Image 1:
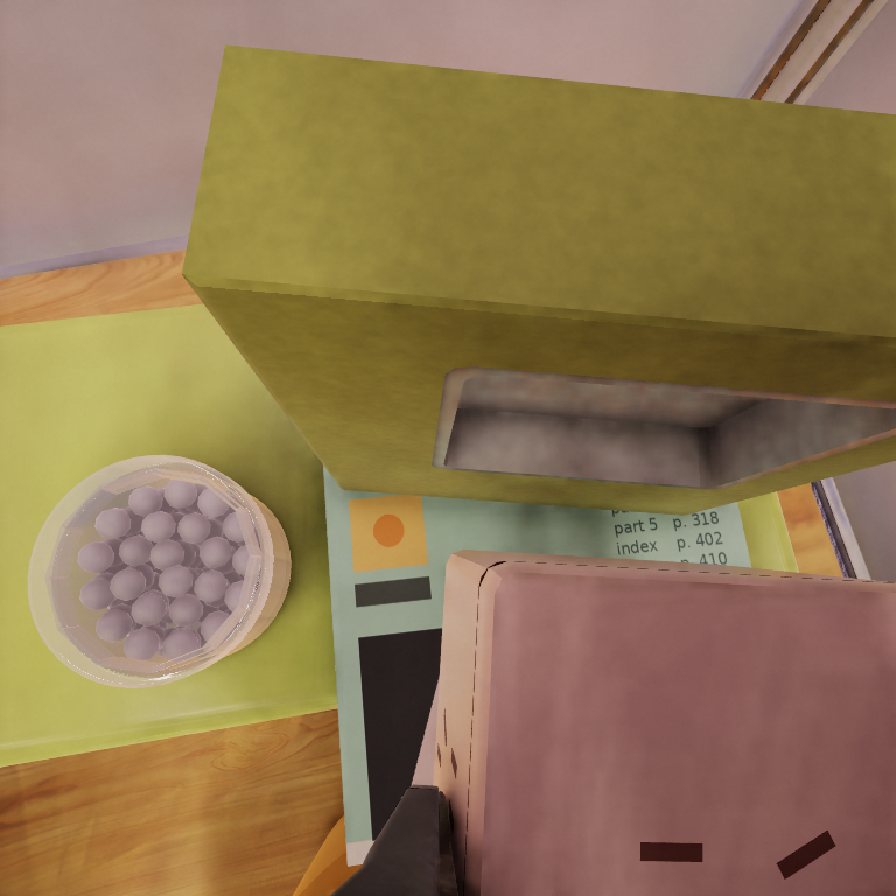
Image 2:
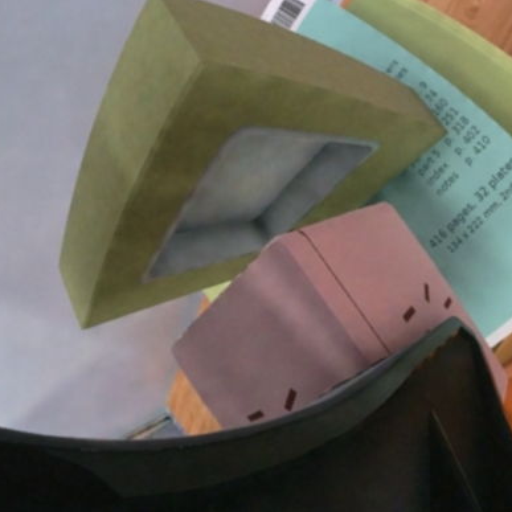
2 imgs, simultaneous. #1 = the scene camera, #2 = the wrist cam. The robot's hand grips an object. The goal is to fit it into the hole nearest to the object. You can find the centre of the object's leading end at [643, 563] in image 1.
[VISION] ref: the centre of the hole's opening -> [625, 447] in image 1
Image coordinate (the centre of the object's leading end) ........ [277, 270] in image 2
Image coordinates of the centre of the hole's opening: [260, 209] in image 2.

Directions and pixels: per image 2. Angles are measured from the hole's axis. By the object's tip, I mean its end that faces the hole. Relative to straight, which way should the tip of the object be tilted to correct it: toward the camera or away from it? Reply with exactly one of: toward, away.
away
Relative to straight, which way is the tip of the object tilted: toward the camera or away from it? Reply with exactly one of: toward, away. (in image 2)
toward
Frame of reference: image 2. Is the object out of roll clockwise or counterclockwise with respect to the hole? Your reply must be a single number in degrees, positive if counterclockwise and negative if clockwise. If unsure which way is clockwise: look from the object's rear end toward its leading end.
-2
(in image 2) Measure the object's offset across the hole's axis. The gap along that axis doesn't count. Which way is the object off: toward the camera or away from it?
Toward the camera, 5.8 mm.
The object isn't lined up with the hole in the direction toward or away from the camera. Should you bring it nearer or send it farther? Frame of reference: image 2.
Farther
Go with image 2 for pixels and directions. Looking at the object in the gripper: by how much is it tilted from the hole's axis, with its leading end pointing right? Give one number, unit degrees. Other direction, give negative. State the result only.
-4
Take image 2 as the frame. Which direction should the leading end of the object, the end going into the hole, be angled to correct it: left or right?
right
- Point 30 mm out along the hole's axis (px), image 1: [626, 617]
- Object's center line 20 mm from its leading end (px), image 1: [642, 692]
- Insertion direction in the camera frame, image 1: [0.07, -0.97, 0.23]
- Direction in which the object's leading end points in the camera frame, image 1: [0.06, -0.99, 0.15]
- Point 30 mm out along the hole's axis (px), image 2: [308, 289]
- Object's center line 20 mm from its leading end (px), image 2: [317, 327]
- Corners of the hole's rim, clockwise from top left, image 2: [238, 133], [376, 146], [271, 246], [144, 280]
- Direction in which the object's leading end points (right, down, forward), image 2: [-0.58, -0.81, 0.07]
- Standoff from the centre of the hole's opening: 2.12 cm
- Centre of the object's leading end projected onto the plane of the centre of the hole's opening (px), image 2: [243, 211]
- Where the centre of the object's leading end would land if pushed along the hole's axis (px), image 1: [642, 437]
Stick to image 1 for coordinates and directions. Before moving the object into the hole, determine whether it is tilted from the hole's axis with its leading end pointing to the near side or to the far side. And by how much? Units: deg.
Near side, 5°
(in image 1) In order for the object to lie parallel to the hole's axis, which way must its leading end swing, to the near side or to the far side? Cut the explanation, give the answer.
Far side
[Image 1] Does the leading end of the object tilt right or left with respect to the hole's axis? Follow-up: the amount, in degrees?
Right, 1°
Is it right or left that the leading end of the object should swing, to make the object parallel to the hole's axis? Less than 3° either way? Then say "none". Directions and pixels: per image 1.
none
